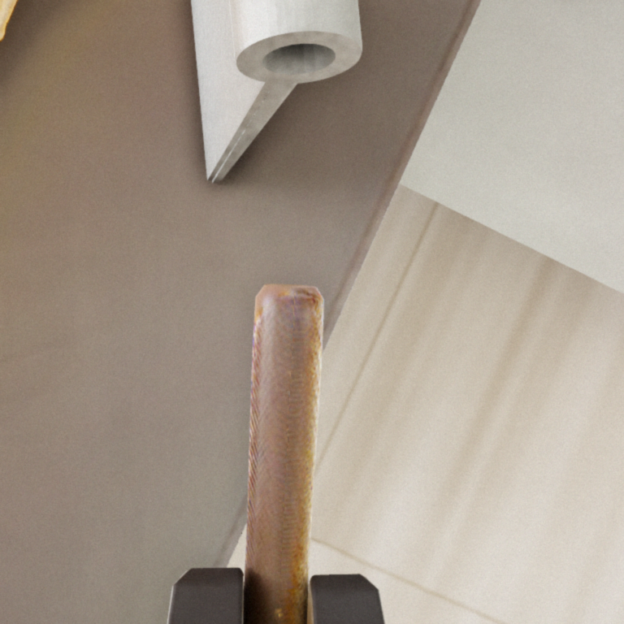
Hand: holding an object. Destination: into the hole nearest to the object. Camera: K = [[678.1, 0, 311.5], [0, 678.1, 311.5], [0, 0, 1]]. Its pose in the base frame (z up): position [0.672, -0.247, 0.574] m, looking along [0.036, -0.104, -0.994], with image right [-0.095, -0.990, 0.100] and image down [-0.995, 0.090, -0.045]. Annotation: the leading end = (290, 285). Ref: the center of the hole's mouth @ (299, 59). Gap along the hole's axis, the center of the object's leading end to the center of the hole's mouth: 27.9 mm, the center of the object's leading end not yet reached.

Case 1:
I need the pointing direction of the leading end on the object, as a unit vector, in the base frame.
[0.98, -0.13, 0.15]
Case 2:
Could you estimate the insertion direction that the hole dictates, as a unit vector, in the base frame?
[1.00, 0.00, 0.00]
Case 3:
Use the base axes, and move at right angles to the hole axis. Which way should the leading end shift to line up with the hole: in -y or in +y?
-y
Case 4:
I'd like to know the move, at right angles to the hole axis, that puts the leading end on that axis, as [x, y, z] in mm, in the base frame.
[0.0, -3.7, 0.0]
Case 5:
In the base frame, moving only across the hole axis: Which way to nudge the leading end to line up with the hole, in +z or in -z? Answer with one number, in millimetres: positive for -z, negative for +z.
0
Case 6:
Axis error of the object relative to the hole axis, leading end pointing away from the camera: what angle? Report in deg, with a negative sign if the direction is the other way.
-8
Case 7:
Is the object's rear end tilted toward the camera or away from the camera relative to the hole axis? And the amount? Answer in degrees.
8° away
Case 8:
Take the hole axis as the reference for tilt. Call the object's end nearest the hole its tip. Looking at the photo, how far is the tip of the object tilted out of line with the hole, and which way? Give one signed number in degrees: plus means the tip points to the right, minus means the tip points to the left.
8°
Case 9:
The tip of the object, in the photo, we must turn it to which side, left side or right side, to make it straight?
left
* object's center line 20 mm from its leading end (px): (283, 445)
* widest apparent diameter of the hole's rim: 74 px
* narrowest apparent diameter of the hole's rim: 30 px
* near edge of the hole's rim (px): (298, 43)
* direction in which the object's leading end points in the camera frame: [0.05, -0.99, -0.10]
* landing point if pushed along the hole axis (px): (269, 61)
